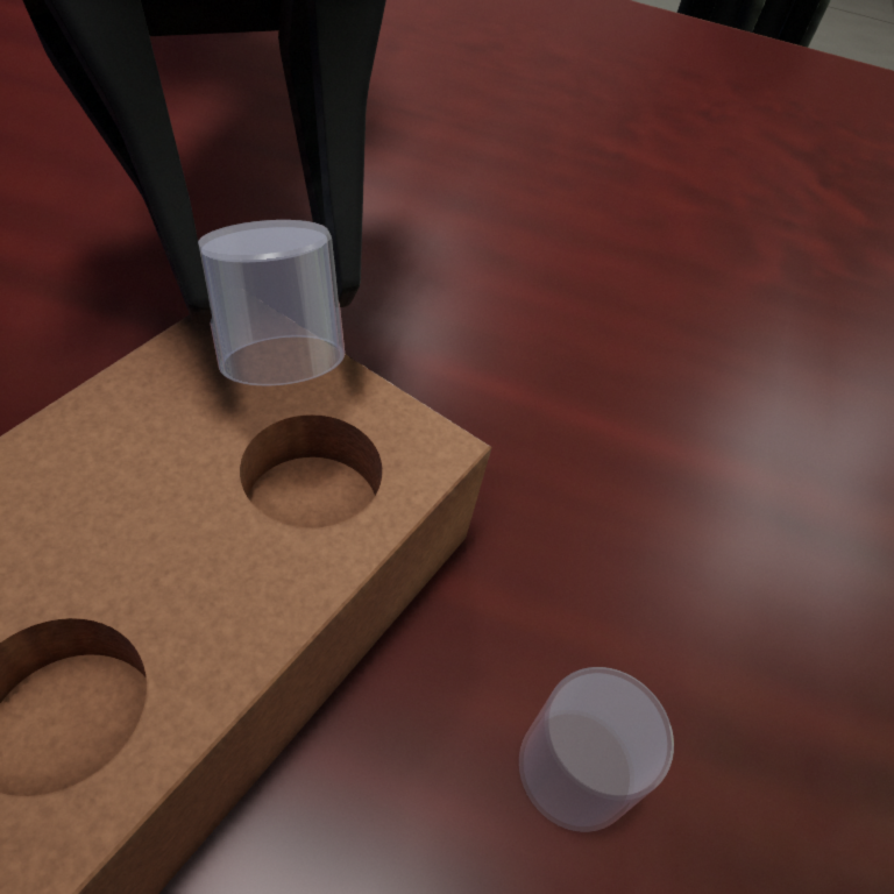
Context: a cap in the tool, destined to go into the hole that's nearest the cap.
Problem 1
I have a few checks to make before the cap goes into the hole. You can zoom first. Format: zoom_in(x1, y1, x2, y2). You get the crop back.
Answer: zoom_in(80, 140, 560, 620)
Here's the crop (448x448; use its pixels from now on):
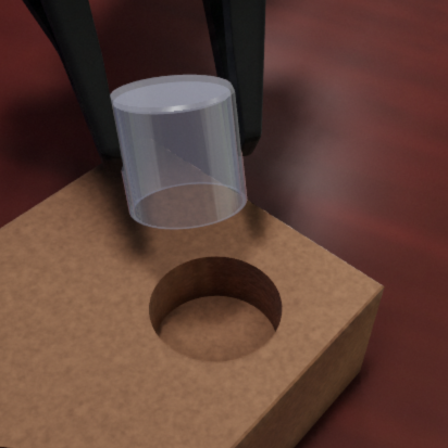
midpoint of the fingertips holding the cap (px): (183, 159)
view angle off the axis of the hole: 36.7 degrees
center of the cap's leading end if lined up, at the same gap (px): (216, 264)
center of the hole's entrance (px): (216, 306)
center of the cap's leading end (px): (188, 204)
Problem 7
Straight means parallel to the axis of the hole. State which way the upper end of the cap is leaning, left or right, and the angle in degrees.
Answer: Left, 6.3 degrees
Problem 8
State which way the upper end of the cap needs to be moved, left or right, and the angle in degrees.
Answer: Right, 6.3 degrees
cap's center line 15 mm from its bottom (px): (178, 137)
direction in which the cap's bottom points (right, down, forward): [0.03, 0.86, 0.50]
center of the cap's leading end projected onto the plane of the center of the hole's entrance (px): (190, 247)
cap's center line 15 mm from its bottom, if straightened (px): (186, 151)
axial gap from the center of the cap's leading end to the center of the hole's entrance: 14.1 mm
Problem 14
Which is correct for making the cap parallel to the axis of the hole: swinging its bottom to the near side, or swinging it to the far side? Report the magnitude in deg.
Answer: 22.3 degrees to the far side
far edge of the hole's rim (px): (214, 256)
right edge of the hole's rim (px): (282, 304)
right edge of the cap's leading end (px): (247, 198)
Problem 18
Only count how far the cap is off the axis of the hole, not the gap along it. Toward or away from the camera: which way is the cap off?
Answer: Away from the camera
